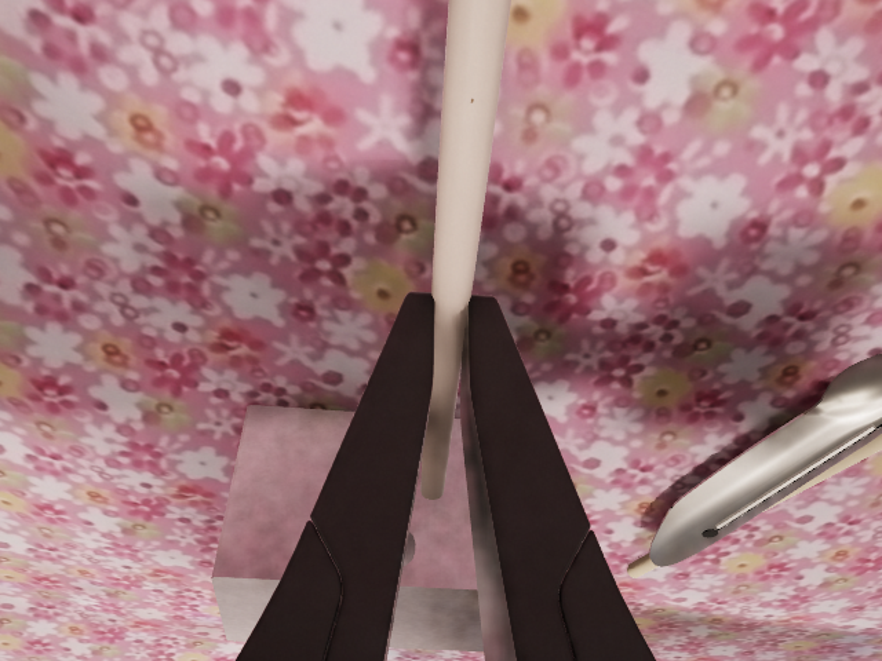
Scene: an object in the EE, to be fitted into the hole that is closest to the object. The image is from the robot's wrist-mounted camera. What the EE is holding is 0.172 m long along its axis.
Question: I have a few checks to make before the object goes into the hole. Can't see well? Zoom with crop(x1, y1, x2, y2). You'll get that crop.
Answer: crop(320, 390, 540, 610)
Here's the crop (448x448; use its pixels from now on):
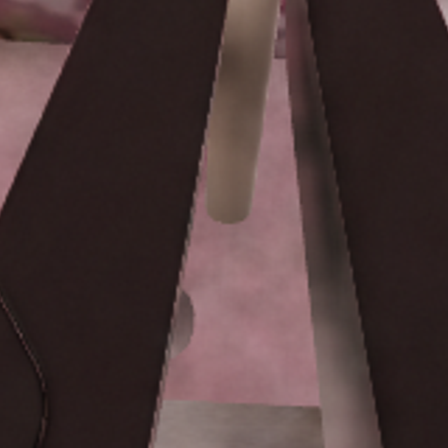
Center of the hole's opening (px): (150, 318)
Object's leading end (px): (228, 206)
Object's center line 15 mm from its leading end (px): (236, 117)
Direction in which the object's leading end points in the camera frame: [-0.06, 0.67, 0.74]
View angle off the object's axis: 30°
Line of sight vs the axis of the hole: 26°
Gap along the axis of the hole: 22.4 mm
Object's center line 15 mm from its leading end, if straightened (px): (246, 118)
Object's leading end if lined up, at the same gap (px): (166, 209)
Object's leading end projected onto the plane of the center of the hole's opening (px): (205, 316)
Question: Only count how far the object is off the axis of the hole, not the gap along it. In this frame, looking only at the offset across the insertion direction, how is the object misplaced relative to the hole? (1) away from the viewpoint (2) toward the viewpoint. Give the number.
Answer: 1
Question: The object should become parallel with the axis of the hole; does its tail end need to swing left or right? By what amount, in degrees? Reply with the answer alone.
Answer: 3° right
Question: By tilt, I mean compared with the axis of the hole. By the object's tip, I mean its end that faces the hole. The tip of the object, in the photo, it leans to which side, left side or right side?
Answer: right
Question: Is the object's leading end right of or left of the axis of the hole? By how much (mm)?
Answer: 5.6 mm right
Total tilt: 3°
